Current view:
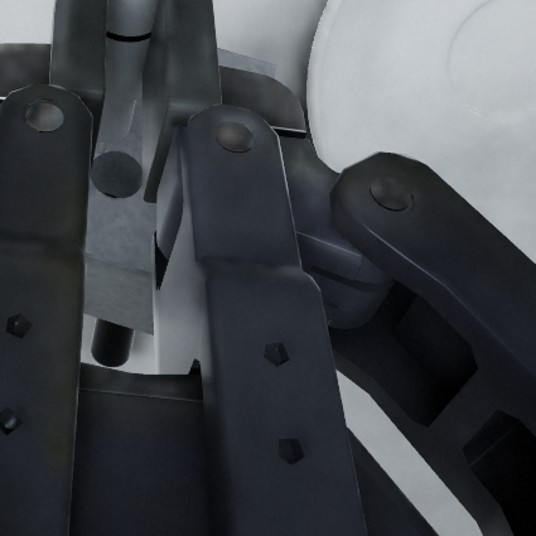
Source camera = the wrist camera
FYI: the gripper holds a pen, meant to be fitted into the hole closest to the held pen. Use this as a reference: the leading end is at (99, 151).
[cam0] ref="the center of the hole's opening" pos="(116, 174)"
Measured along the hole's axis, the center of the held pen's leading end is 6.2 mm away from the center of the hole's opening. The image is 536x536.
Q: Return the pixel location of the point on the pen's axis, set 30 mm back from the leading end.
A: (120, 30)
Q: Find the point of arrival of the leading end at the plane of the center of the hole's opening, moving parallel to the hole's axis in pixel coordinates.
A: (94, 168)
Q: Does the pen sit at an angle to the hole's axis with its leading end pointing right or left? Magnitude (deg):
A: Right, 4°
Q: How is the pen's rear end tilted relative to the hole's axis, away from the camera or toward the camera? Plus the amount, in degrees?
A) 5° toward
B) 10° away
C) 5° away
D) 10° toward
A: B
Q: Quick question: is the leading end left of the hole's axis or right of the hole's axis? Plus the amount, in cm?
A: Left, 0.44 cm
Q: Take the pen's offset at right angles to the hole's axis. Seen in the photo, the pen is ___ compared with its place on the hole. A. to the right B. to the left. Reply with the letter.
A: B
